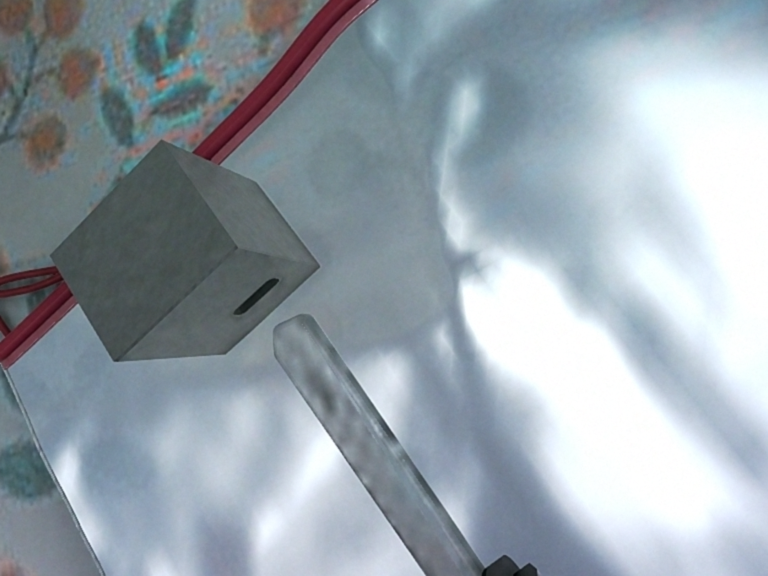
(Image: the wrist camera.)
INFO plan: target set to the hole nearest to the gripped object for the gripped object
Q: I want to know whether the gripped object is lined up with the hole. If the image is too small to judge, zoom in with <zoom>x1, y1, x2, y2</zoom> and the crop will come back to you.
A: <zoom>120, 180, 460, 520</zoom>
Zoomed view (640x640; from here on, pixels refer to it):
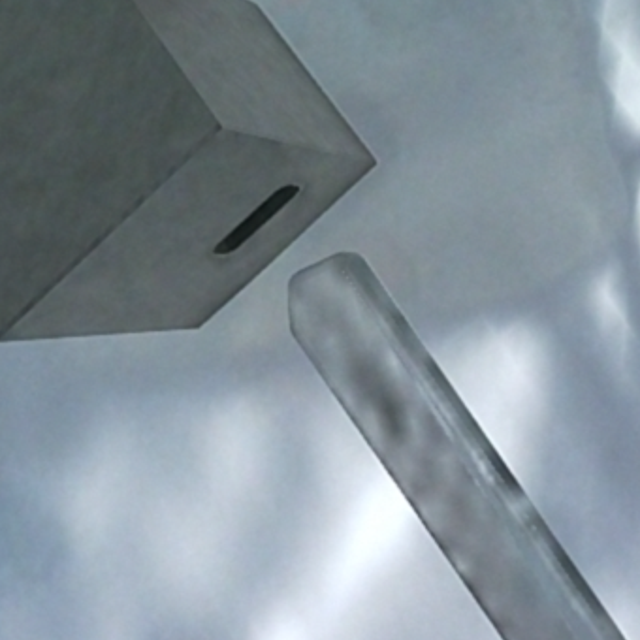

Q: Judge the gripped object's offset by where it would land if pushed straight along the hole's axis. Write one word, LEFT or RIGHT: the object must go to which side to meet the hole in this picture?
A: LEFT

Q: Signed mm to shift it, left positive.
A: 2 mm

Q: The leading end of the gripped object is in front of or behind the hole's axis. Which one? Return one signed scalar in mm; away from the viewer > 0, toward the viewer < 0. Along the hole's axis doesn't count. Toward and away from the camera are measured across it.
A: -2

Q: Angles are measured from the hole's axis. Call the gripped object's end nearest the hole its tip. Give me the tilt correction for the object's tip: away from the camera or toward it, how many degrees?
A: Away from the camera, 2°

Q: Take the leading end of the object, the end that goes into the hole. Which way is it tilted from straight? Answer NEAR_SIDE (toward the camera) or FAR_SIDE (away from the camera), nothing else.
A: NEAR_SIDE

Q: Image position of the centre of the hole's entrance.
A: [256, 220]

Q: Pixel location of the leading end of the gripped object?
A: [305, 266]

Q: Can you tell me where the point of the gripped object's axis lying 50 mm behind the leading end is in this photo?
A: [500, 546]

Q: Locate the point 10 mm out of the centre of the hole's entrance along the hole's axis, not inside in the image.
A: [291, 270]

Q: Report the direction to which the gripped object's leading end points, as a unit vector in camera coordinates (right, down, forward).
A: [-0.59, -0.78, 0.23]

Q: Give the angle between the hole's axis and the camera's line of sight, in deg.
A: 69°

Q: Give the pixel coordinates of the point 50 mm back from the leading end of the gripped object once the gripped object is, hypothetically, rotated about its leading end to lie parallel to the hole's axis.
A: [502, 545]

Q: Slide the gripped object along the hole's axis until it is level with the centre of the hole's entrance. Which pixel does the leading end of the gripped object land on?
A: [264, 209]
